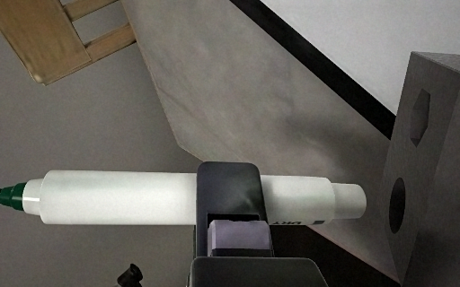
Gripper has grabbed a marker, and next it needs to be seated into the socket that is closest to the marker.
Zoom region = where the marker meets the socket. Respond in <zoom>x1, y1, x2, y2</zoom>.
<zoom>240, 67, 460, 287</zoom>
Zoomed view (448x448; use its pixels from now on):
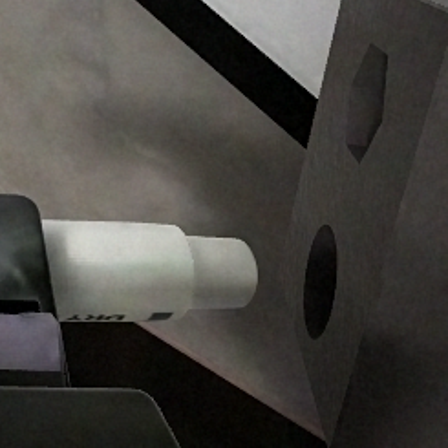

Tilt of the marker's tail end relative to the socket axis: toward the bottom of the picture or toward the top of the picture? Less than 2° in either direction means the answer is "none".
Down

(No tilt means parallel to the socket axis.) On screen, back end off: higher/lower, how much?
Lower, 8°

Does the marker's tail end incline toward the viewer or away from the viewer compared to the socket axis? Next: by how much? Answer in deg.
Toward, 21°

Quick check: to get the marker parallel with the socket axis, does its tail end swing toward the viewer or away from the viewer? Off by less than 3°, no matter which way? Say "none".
Away
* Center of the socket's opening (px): (319, 281)
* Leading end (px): (241, 273)
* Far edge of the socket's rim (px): (304, 279)
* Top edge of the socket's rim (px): (325, 224)
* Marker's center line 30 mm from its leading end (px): (92, 271)
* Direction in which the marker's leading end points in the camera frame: [0.99, 0.04, 0.16]
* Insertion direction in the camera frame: [0.97, 0.13, -0.22]
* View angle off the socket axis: 76°
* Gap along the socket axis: 14.1 mm
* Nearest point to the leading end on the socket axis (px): (241, 268)
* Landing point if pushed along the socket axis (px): (319, 285)
